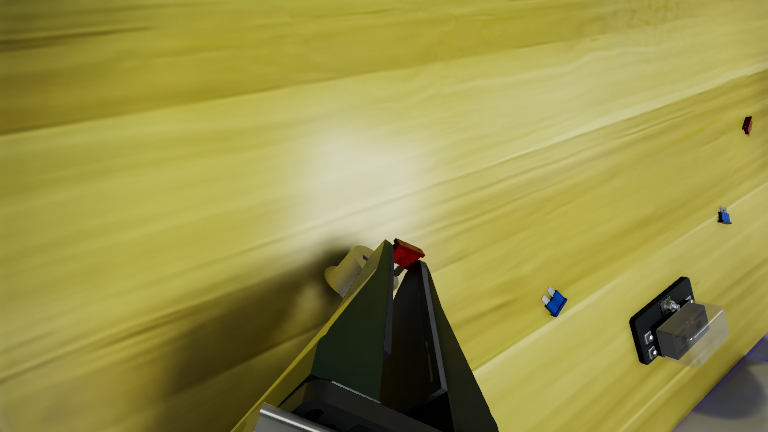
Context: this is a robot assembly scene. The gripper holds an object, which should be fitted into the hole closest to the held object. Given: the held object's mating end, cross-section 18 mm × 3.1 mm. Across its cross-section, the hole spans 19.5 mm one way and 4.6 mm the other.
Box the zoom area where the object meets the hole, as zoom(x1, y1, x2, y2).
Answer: zoom(330, 220, 450, 340)
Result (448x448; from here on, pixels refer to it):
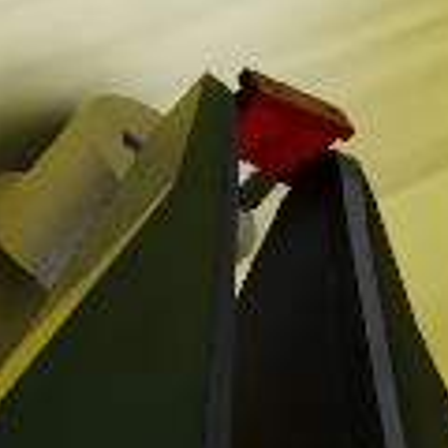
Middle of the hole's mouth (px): (174, 170)
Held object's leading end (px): (214, 200)
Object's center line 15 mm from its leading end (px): (282, 123)
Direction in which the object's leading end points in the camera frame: [-0.60, 0.75, 0.29]
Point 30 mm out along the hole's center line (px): (303, 26)
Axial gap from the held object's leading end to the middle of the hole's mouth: 6.2 mm
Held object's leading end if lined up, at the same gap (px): (200, 142)
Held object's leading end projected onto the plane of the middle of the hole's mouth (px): (186, 230)
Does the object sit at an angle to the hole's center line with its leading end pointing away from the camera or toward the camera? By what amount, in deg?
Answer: Away, 3°
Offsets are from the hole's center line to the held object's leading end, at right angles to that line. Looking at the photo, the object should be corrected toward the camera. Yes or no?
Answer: No
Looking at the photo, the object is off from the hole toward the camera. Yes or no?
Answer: Yes
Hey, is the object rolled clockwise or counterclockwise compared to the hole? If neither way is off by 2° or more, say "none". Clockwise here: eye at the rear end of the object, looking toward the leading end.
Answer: Counterclockwise
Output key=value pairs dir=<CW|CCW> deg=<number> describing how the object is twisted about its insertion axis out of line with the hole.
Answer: dir=CCW deg=21
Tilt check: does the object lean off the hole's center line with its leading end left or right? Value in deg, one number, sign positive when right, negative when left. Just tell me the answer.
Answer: 1
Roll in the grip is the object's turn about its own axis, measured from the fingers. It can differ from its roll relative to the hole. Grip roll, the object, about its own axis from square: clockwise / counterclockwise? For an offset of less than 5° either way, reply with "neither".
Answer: Counterclockwise
